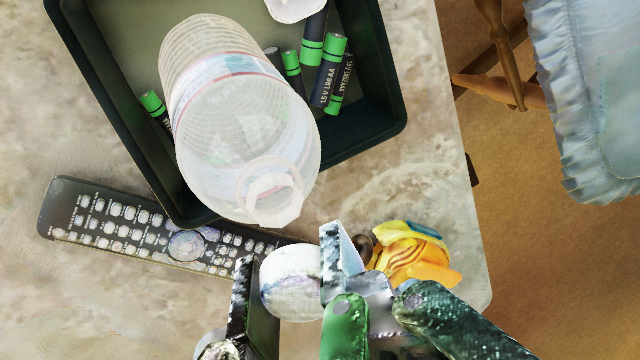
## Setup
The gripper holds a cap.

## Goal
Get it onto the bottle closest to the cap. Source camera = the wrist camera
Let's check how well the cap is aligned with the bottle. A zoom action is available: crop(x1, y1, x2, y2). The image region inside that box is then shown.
crop(180, 90, 410, 320)
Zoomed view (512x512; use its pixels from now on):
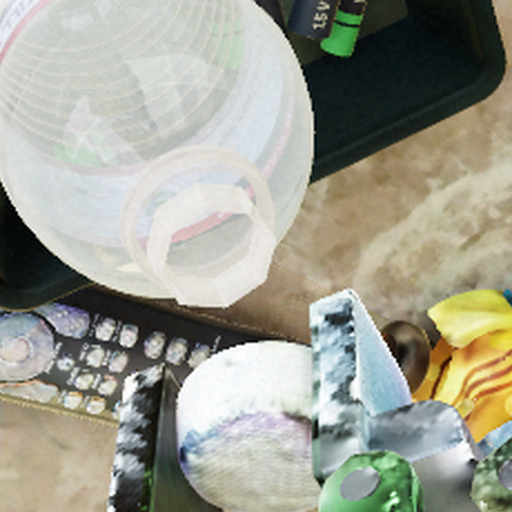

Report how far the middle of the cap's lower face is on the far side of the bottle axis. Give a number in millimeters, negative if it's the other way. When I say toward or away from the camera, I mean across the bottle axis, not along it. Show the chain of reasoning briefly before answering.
Leading end at (268, 406), bottle at (216, 256)
Gap along the axis ≈ 39.3 mm
Pushed straight on, it lands at (206, 271)
Its miss has a component of 9.4 px farther from the camera
Scale that way ≈ 4.84 px/mm
Offset = 9.4 / 4.84 = 1.9 mm
Final answer: +1.9
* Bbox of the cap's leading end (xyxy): [177, 340, 358, 466]
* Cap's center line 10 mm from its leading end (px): (270, 458)
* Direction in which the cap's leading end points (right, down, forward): [-0.06, -0.61, 0.79]
